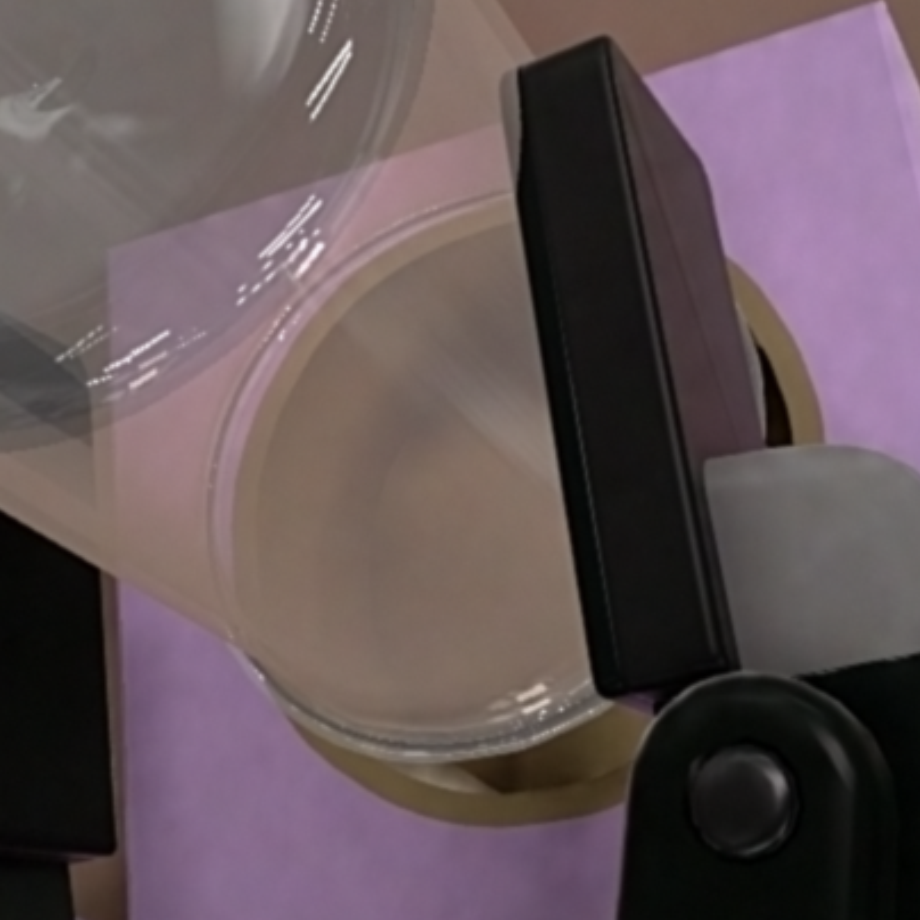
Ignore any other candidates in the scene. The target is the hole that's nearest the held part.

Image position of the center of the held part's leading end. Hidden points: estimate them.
(470, 452)
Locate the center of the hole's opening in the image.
(509, 487)
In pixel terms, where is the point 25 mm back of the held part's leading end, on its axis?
(324, 313)
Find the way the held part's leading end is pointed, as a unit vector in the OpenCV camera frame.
[0.44, 0.44, 0.78]
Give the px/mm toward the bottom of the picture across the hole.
11.2
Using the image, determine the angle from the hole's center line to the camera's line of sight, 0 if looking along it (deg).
26 degrees
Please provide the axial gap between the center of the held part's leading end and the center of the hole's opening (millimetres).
10.9 mm
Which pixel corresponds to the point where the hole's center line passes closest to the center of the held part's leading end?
(458, 456)
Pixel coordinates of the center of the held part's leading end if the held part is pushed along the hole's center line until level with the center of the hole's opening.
(520, 484)
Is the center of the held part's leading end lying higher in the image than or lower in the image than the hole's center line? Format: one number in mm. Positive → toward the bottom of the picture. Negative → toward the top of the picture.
-0.2
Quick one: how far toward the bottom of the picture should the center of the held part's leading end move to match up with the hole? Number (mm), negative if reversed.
0.2
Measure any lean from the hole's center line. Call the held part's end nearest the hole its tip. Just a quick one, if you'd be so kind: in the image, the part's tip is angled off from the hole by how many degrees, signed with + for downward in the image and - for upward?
+8°
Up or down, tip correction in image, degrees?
Up 8°
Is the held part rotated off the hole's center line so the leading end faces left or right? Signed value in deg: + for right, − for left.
1
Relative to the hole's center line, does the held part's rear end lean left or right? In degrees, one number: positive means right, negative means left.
-1
